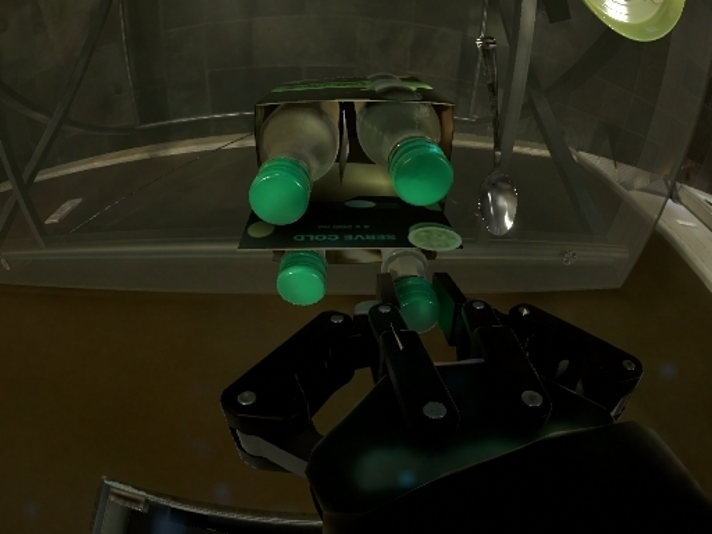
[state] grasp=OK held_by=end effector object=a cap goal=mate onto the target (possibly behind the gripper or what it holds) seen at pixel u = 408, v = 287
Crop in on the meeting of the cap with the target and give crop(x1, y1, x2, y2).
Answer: crop(350, 220, 490, 360)
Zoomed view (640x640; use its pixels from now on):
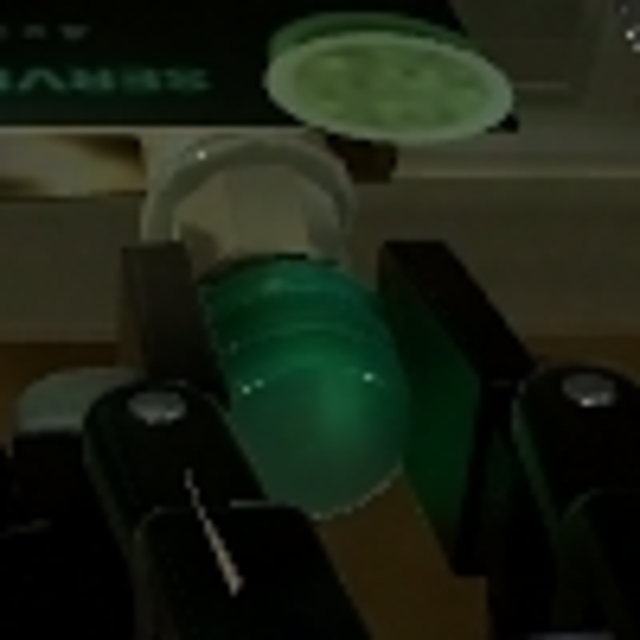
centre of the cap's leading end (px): [278, 344]
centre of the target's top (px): [268, 307]
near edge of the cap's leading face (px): [259, 261]
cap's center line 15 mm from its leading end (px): [299, 437]
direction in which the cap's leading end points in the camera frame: [-0.03, -0.60, 0.80]
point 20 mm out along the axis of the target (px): [296, 441]
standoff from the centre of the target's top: 1.8 mm
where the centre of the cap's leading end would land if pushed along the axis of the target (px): [275, 333]

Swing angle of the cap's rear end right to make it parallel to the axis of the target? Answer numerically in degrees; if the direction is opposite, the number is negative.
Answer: -1

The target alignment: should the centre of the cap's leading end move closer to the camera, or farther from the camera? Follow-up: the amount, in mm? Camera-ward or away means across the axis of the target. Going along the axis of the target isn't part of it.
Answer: closer, 4.4 mm
